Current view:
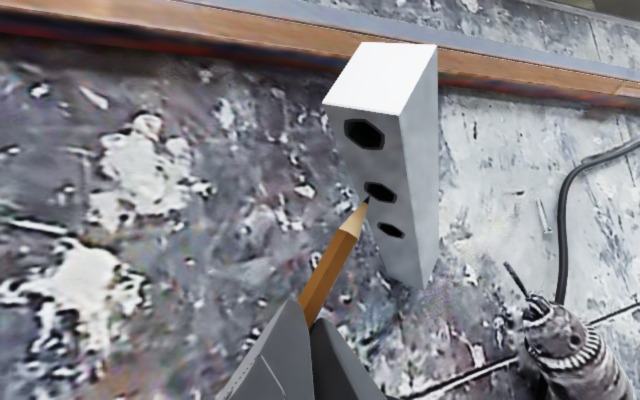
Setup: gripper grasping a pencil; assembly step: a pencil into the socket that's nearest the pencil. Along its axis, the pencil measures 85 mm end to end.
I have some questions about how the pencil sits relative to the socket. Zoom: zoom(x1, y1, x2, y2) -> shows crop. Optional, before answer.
zoom(270, 100, 470, 300)
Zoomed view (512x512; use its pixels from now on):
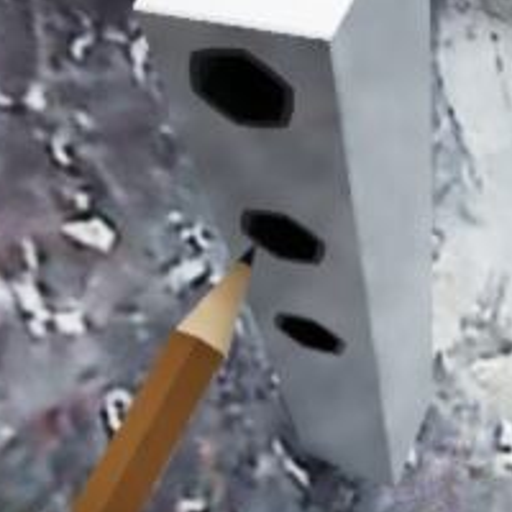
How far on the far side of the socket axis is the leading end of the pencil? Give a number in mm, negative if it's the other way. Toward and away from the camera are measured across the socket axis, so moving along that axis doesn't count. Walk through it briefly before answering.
Leading end at [258, 238], socket at [281, 237]
Gap along the axis ≈ 6.1 mm
Pushed straight in, it lands at [279, 197]
Its miss has a component of 34.8 px towards the camera
Scale that way ≈ 3.67 px/mm
Offset = 34.8 / 3.67 = 9.5 mm
=> -9.5
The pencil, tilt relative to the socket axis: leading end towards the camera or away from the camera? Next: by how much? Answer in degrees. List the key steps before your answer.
If it were straight, the pencil would be seen about 64° from end-on
It's seen about 70° from end-on
Its rear end leans 70 - 64 = 6° away from the camera, so its leading end points towards the camera
=> towards, 6 degrees
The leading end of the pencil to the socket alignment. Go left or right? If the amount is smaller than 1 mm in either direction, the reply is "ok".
right
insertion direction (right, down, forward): [0.47, -0.81, 0.35]
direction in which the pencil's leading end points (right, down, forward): [0.50, -0.83, 0.25]
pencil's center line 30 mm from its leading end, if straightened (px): [141, 462]
